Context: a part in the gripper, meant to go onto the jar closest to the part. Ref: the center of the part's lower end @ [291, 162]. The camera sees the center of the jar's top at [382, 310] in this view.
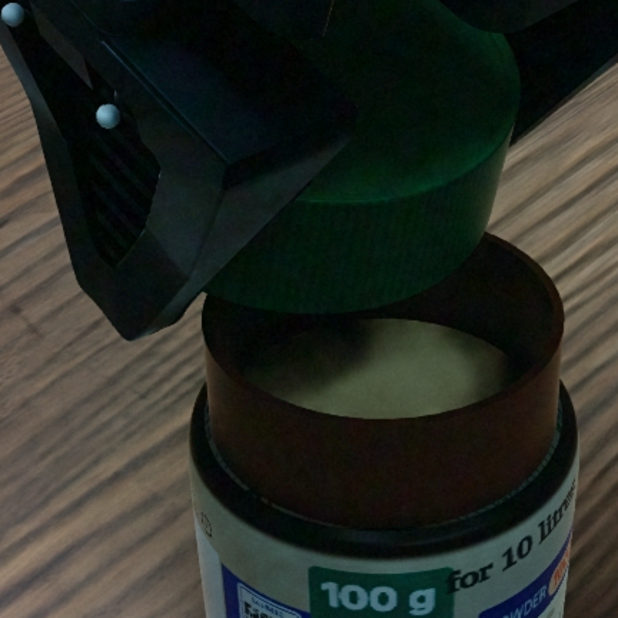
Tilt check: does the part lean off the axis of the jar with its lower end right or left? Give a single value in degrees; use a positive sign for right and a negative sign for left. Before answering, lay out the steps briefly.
Lower end at [291, 162]
20 mm back along its center line: [307, 67]
If it were straight, that would be at [286, 53]
The difference has a component of 20.2 px right
At about 6.37 px/mm, that's 20.2 / 6.37 = 3.2 mm
Its top leans asin(3.2 / 20) = 9° that way, so its lower end points left
=> -9
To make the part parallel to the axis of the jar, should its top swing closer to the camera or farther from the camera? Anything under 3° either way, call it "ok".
Farther
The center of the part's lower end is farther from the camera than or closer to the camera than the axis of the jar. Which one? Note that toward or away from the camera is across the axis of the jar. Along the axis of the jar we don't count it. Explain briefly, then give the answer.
Lower end at [291, 162], jar at [382, 310]
Gap along the axis ≈ 18.1 mm
Pushed straight on, it lands at [295, 253]
Its miss has a component of 58.6 px farther from the camera
Scale that way ≈ 3.41 px/mm
Offset = 58.6 / 3.41 = 17.2 mm
=> Farther
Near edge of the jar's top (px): [389, 427]
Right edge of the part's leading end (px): [492, 181]
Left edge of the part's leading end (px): [84, 143]
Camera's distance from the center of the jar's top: 26.3 cm
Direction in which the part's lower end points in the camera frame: [-0.14, 0.67, 0.73]
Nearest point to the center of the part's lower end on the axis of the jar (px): [382, 216]
